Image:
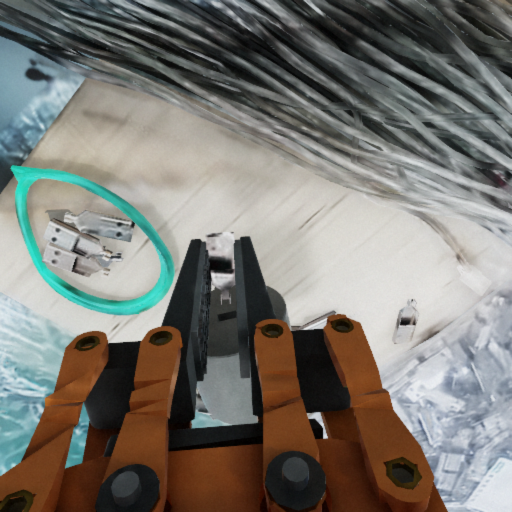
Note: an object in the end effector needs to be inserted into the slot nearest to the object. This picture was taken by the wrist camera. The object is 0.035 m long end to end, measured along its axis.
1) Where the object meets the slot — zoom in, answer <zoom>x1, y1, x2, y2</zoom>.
<zoom>110, 180, 270, 340</zoom>
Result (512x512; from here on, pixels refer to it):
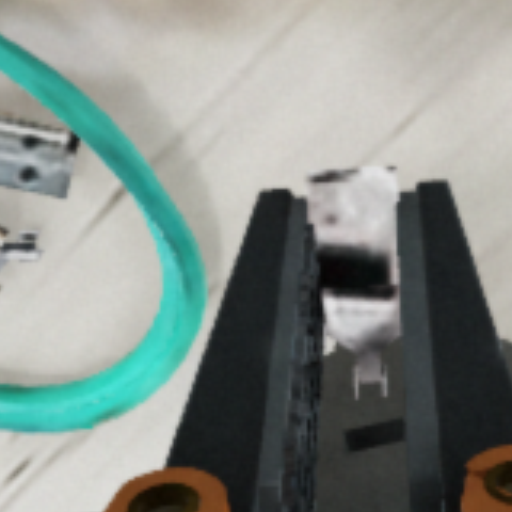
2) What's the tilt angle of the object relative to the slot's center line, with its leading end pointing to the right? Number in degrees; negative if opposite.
-10
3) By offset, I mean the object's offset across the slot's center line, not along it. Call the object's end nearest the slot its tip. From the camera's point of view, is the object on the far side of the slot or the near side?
The near side
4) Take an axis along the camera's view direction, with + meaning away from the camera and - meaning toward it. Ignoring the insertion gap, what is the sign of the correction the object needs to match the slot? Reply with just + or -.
+
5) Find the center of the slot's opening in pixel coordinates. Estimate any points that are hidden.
(384,433)
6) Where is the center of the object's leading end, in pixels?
(370,389)
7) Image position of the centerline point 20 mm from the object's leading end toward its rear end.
(360,272)
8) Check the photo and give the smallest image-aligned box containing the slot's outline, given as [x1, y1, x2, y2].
[342, 412, 427, 454]
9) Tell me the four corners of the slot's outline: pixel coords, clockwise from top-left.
(342,431), (426,412), (427,435), (342,454)
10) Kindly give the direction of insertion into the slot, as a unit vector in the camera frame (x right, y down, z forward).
[0.22, 0.85, 0.49]
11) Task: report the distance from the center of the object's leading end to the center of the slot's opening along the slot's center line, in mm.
10
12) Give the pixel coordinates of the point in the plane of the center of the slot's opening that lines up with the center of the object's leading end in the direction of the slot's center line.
(387,440)
